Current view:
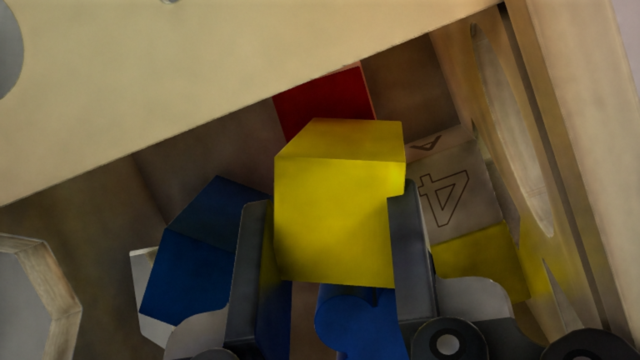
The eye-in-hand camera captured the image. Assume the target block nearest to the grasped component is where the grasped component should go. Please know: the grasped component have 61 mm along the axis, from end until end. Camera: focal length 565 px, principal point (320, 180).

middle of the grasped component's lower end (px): (354, 165)
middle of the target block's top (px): (341, 166)
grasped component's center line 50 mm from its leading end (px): (340, 216)
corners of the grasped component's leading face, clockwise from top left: (313, 117), (401, 121), (395, 213), (310, 207)
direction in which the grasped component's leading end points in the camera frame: [0.13, -0.26, 0.96]
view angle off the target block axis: 14 deg
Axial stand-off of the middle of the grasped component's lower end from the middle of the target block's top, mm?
Unclear when looking along the axis: probably 0 to 5 mm. A side view would help.
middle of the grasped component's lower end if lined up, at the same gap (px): (341, 167)
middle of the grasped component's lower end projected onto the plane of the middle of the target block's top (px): (354, 165)
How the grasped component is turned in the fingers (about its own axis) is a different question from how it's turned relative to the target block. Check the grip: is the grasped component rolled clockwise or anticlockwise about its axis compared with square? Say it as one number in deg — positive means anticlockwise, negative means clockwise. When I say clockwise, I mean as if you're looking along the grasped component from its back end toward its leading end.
-14
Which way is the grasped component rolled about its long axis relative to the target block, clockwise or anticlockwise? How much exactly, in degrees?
clockwise, 19 deg
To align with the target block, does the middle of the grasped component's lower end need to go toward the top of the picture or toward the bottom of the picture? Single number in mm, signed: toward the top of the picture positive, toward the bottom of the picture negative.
-0.6
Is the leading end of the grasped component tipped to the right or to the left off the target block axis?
right
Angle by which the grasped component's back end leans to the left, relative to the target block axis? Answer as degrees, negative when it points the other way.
3
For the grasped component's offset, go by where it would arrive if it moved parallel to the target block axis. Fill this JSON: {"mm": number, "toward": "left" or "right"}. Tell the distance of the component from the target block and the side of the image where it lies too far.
{"mm": 4.4, "toward": "right"}
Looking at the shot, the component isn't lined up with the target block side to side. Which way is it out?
Right
